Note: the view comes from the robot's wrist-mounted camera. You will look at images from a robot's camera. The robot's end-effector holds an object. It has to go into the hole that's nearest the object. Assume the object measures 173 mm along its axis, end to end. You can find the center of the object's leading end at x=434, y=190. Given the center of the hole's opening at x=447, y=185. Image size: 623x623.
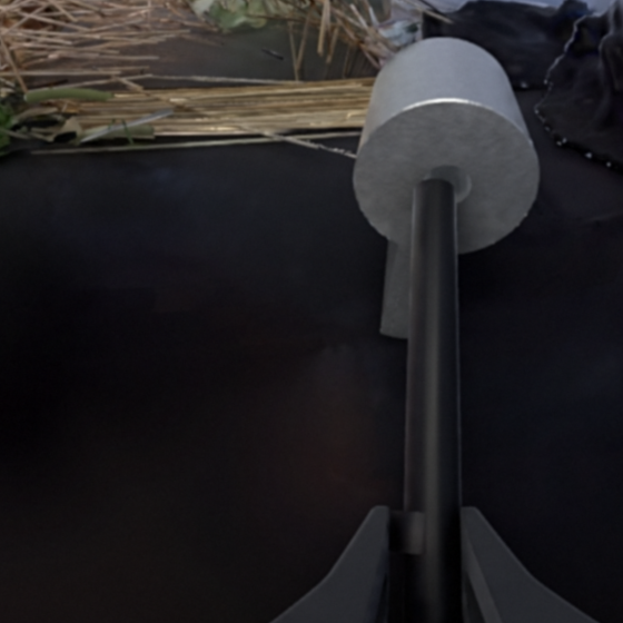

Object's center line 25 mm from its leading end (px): x=433, y=264
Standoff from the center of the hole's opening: 2.4 mm
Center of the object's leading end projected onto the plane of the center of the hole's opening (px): x=434, y=186

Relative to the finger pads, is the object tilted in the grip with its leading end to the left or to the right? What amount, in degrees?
1 degree right

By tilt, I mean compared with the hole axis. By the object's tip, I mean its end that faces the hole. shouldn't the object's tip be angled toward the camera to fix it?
no

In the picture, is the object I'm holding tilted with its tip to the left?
No

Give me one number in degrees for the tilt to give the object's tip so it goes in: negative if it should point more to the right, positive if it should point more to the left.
+2°

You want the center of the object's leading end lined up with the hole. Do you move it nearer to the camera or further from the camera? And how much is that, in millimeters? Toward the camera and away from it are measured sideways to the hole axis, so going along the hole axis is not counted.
0.0 mm

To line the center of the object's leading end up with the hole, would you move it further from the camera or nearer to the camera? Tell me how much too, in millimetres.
0.0 mm
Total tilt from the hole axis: 20 degrees
